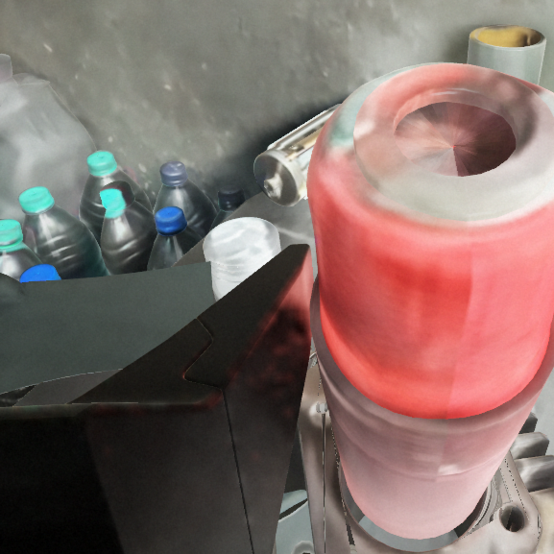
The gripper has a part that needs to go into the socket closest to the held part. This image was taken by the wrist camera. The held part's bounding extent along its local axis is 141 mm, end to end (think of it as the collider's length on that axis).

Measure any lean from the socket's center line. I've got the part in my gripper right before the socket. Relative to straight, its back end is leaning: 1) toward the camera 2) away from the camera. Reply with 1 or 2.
1

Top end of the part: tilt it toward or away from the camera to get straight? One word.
away

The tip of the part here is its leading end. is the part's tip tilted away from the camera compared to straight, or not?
yes
